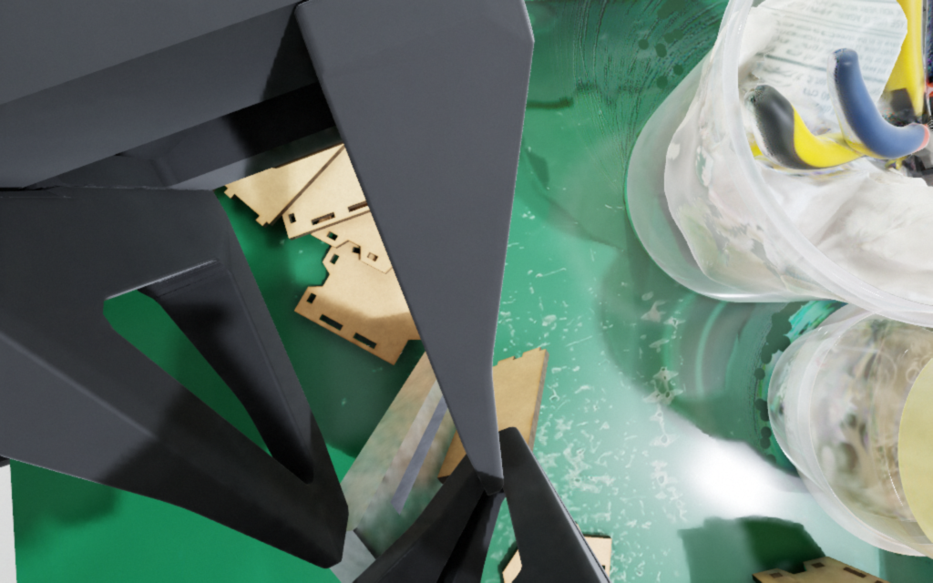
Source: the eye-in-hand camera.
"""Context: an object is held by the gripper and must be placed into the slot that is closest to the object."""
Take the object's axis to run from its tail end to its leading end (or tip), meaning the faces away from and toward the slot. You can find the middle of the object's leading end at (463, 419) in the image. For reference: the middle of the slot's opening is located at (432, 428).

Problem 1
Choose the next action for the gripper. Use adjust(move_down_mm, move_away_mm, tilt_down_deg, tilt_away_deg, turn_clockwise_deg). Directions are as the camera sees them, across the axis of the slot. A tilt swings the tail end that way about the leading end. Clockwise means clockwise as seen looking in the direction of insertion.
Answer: adjust(0.2, -17.4, 0, 3, 2)
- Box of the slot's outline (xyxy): [390, 370, 460, 515]
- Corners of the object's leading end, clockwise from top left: (479, 371), (482, 376), (442, 484), (437, 477)
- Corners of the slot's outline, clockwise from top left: (454, 370), (460, 379), (399, 515), (390, 502)
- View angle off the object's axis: 57°
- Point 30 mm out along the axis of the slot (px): (512, 405)
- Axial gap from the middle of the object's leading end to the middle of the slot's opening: 2.2 mm
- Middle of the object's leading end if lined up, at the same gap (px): (437, 427)
